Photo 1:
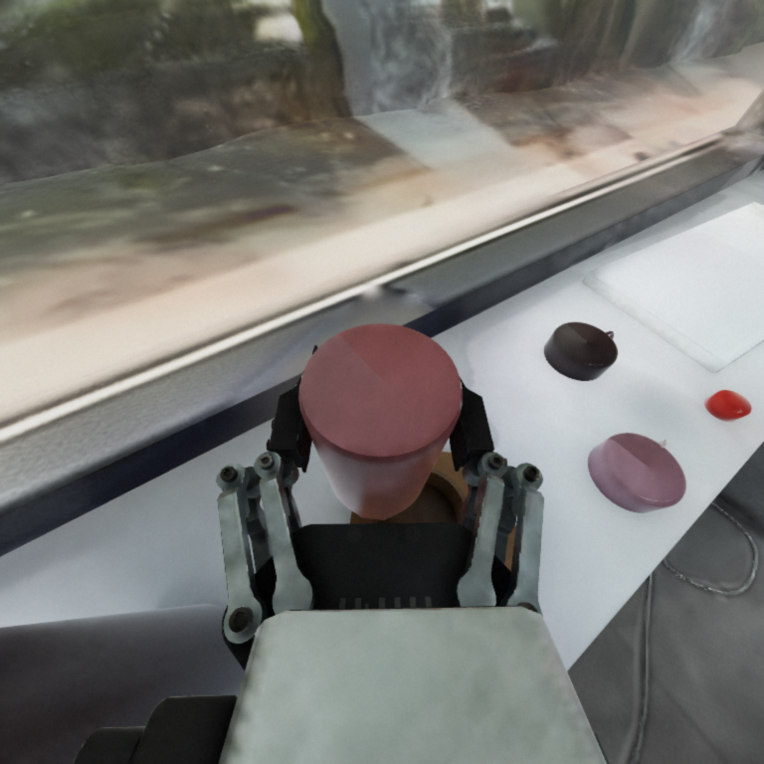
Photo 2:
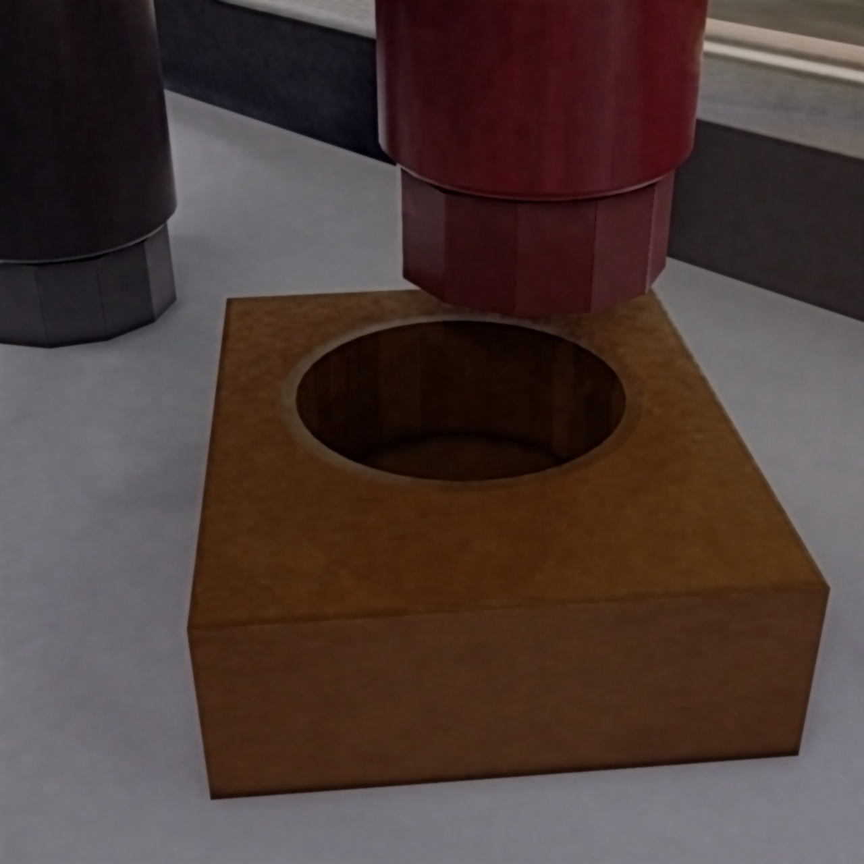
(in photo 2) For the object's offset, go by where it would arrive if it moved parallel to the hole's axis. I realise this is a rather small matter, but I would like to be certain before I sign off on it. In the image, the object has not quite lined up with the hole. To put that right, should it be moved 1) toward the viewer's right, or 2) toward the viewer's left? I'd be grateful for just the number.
2
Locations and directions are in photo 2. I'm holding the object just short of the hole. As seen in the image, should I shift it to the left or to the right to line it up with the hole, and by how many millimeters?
To the left, 14.6 mm
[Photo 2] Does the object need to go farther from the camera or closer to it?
Closer to the camera, by 38.8 mm.
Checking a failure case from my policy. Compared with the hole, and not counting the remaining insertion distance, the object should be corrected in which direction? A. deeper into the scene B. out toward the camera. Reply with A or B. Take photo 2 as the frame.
B
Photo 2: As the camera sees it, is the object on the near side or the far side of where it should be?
the far side
